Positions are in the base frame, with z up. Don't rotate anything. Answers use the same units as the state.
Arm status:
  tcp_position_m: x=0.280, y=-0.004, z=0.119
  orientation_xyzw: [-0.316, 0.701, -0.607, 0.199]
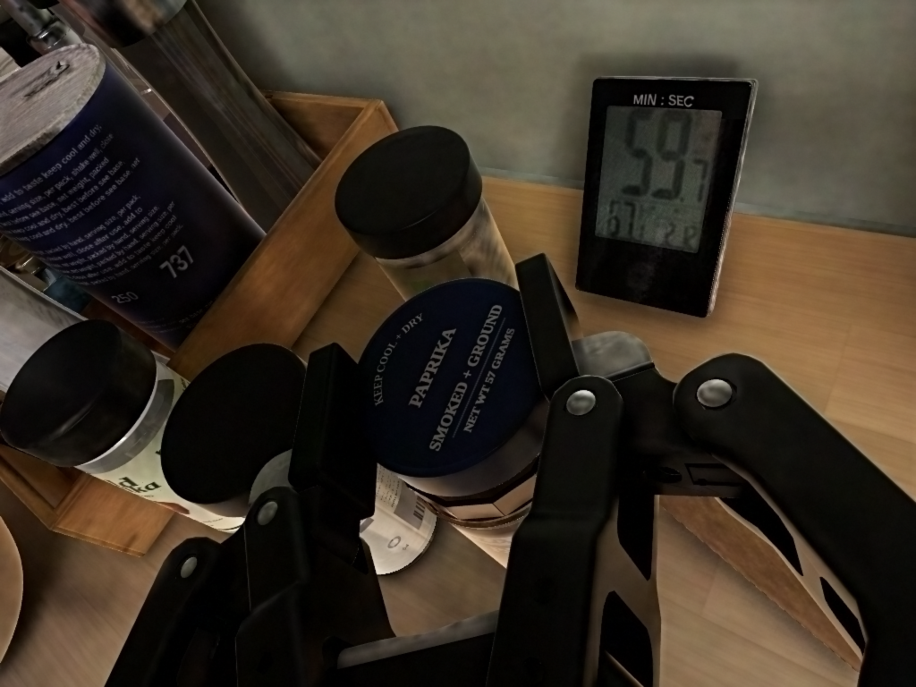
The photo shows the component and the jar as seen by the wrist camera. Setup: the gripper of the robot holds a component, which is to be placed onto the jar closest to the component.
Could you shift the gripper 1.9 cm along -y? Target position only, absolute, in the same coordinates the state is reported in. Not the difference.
x=0.280, y=-0.023, z=0.119
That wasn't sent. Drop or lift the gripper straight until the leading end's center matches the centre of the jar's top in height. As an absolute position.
x=0.280, y=-0.004, z=0.113
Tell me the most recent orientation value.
[-0.316, 0.701, -0.607, 0.199]
